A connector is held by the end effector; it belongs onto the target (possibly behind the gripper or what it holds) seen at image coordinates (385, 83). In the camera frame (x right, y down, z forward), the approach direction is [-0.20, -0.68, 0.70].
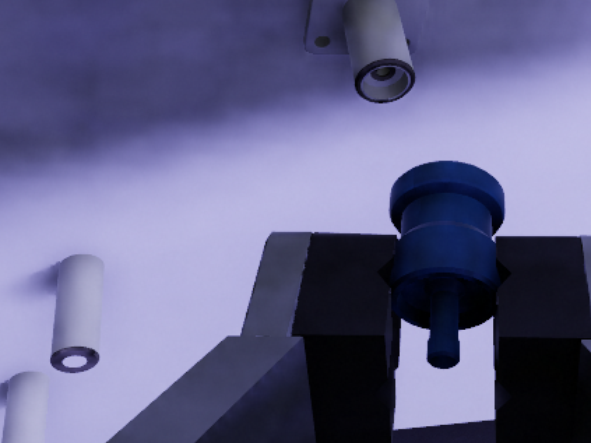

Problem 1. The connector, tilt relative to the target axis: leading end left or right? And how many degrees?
13 degrees right

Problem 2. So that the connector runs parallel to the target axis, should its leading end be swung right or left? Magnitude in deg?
13 degrees left

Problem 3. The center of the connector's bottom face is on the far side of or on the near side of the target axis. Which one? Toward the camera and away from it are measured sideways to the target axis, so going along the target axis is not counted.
near side

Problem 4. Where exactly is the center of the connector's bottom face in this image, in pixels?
(447, 195)

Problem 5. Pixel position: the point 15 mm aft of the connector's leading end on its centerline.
(444, 304)

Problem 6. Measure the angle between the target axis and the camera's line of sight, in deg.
46

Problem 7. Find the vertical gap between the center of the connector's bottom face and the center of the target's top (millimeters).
22

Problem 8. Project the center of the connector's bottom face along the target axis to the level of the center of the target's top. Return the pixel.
(415, 70)

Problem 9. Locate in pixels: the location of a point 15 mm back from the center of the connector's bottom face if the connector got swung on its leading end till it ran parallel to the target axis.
(475, 302)

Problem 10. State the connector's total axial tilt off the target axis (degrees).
13
